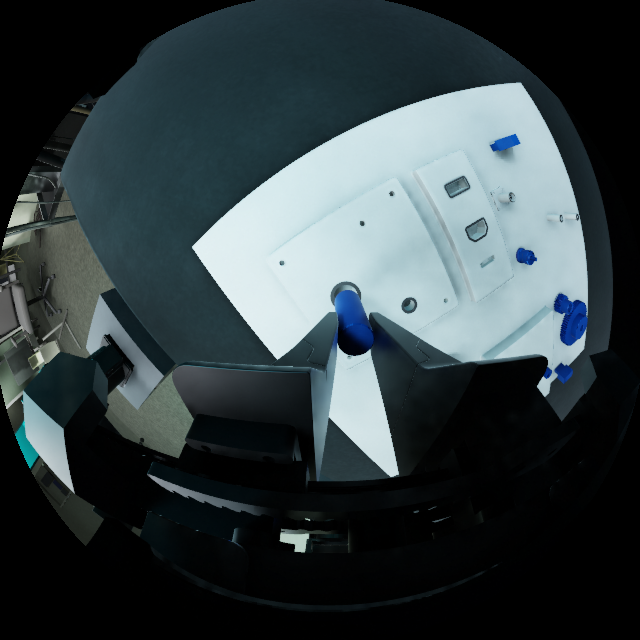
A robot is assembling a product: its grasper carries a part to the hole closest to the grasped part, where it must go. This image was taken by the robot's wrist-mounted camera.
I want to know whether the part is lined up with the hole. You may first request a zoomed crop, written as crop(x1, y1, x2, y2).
crop(290, 270, 390, 370)
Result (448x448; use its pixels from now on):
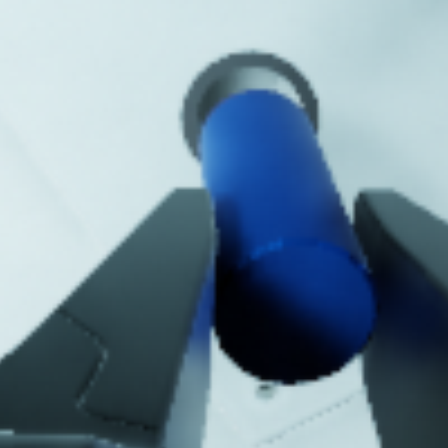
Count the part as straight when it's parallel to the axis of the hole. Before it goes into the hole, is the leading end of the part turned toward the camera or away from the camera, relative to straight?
toward
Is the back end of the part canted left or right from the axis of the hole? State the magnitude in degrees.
Right, 0.2 degrees
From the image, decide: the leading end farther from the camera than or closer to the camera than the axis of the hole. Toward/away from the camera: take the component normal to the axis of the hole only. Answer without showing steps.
Closer
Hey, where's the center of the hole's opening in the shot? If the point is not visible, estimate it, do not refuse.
(250, 119)
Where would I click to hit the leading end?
(257, 143)
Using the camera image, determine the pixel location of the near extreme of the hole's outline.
(238, 67)
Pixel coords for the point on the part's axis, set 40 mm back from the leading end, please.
(286, 273)
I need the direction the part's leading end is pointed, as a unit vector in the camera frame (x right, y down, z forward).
[0.04, -0.41, 0.91]
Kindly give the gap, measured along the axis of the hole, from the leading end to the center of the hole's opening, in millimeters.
21.0 mm
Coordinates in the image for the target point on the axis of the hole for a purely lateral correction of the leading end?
(259, 161)
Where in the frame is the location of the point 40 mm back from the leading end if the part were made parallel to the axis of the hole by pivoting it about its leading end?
(283, 263)
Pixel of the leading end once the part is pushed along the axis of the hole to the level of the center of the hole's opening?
(248, 103)
